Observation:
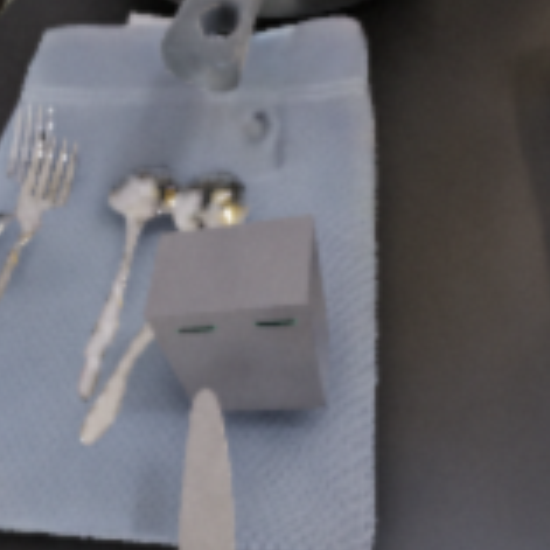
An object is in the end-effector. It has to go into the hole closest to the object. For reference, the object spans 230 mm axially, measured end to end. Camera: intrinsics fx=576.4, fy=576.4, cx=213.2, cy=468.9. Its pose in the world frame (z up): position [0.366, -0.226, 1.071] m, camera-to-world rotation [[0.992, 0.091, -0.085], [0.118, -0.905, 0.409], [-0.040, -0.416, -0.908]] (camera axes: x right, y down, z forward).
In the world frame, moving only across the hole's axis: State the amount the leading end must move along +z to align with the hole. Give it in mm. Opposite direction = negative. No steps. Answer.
7
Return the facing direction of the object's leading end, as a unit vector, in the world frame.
[-0.15, 0.99, 0.02]
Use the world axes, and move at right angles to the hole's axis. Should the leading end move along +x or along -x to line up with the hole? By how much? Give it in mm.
5 mm -x
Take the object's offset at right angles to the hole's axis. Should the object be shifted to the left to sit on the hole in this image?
Yes
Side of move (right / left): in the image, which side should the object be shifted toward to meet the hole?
Left
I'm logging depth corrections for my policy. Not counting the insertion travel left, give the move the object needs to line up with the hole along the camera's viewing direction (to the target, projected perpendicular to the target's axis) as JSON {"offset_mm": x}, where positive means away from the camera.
{"offset_mm": -6}
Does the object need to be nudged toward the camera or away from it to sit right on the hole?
Toward it
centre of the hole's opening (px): [196, 329]
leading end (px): [204, 390]
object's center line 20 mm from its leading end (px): [206, 443]
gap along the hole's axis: 20 mm
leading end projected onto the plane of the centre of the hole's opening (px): [211, 343]
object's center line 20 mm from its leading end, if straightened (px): [197, 442]
